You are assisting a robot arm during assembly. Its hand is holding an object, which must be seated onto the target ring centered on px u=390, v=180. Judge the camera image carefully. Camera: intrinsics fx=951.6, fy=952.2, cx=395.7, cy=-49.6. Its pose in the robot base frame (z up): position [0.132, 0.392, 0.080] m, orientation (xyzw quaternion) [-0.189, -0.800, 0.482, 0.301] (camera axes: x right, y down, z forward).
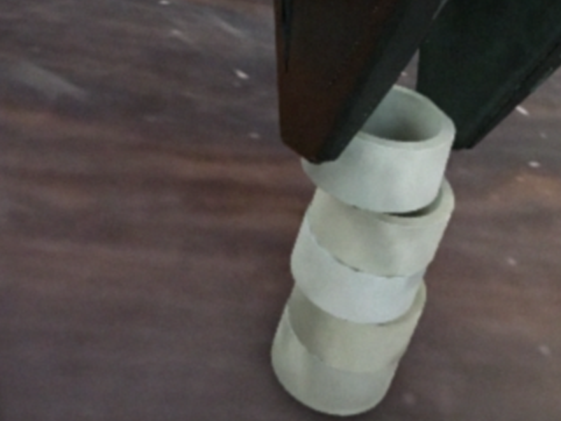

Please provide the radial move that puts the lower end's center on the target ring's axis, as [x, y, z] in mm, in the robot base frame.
[-6.2, -0.8, 0.0]
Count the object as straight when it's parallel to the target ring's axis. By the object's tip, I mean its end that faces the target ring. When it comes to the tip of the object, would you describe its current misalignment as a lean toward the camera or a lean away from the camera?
Toward
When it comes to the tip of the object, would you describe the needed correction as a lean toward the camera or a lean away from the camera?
Away
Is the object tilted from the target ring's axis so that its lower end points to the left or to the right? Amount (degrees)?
right, 4°
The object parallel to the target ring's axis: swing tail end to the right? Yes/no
yes
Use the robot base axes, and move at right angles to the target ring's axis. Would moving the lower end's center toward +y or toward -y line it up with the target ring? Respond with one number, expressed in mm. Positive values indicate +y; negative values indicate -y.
-0.8
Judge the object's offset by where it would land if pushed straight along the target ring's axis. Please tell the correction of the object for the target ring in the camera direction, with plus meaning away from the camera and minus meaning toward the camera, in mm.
+5.3 mm
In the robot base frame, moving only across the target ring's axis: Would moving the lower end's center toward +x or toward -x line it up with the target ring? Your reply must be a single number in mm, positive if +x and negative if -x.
-6.2
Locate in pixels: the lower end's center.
[369, 172]
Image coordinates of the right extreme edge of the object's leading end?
[437, 193]
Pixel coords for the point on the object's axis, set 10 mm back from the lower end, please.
[385, 113]
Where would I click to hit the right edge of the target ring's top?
[454, 204]
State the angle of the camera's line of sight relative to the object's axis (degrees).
61°
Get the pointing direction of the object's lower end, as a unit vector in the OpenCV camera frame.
[-0.24, 0.93, 0.28]
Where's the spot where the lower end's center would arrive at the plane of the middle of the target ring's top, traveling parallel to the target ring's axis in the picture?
[363, 190]
